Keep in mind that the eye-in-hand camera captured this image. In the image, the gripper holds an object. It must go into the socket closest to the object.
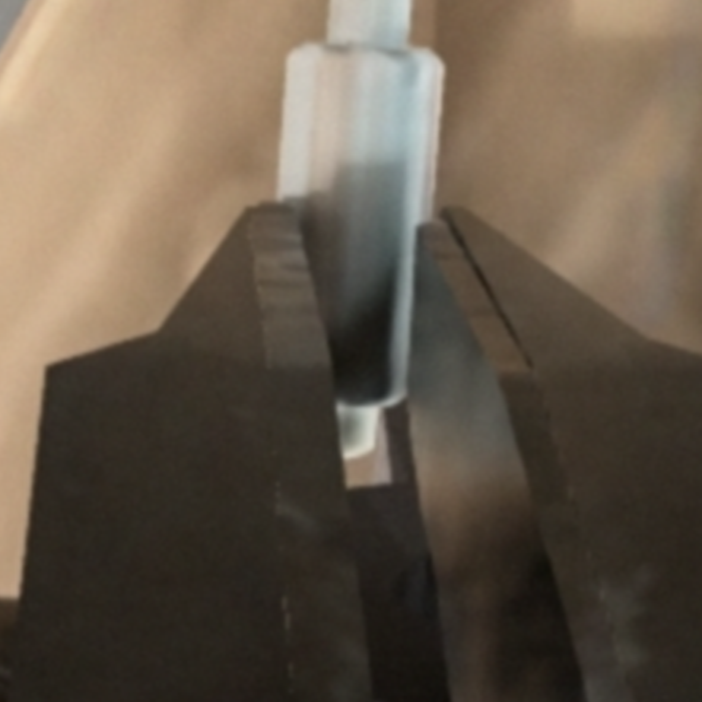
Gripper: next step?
Tilt the object's rear end 8.8 degrees towards the camera, pivoting on its leading end. Shift the object 9.6 mm right and 3.7 mm towards the camera. Then push it straight in.
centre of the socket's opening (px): (490, 594)
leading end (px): (334, 452)
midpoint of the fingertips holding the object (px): (342, 234)
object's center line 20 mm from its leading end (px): (362, 107)
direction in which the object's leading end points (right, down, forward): [-0.06, 0.99, 0.15]
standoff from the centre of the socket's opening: 5.8 mm
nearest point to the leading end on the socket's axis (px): (502, 499)
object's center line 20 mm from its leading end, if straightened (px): (368, 118)
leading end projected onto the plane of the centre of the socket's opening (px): (325, 544)
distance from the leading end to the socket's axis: 10.3 mm
